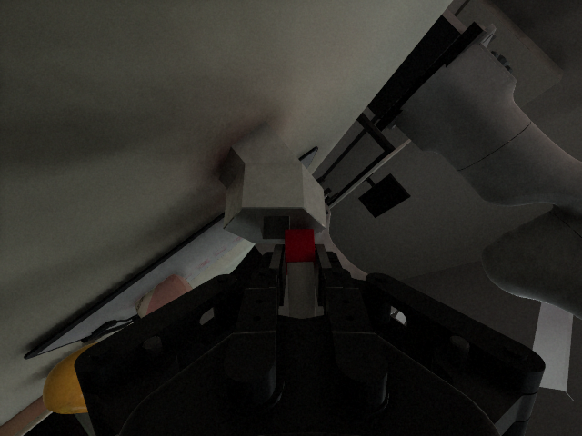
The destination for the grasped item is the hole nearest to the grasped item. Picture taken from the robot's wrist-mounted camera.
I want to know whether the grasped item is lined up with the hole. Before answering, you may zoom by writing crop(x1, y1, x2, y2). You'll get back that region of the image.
crop(220, 180, 390, 350)
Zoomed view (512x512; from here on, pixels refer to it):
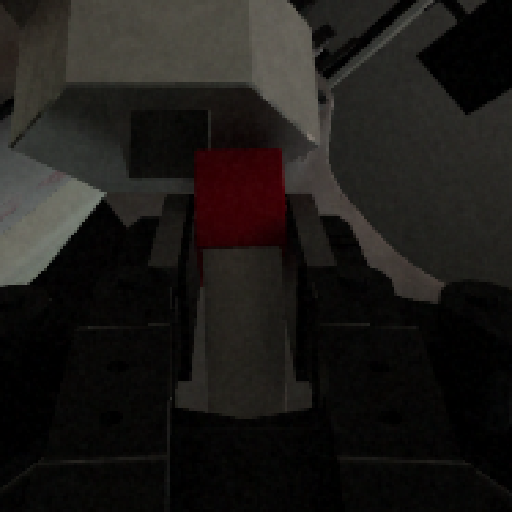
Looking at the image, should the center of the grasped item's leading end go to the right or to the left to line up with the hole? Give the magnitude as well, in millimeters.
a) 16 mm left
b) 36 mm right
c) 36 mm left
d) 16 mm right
a
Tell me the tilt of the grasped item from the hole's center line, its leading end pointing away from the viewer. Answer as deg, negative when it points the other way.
1
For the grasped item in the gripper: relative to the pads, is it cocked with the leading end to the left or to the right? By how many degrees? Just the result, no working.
left, 1 degree
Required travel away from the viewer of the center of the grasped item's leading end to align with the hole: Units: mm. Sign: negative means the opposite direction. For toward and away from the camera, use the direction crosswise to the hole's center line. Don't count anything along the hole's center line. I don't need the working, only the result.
-12
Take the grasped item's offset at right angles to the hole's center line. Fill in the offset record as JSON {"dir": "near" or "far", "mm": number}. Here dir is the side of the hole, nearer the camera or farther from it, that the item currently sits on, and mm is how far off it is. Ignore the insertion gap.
{"dir": "far", "mm": 12}
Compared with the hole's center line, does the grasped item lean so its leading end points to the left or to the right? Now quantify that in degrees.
0 degrees
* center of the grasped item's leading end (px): [236, 179]
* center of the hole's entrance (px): [165, 148]
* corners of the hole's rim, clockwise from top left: [111, 110], [211, 109], [209, 178], [128, 179]
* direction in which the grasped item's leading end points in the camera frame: [-0.02, -0.90, 0.43]
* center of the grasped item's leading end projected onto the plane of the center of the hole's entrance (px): [236, 167]
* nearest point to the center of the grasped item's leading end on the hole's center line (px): [165, 160]
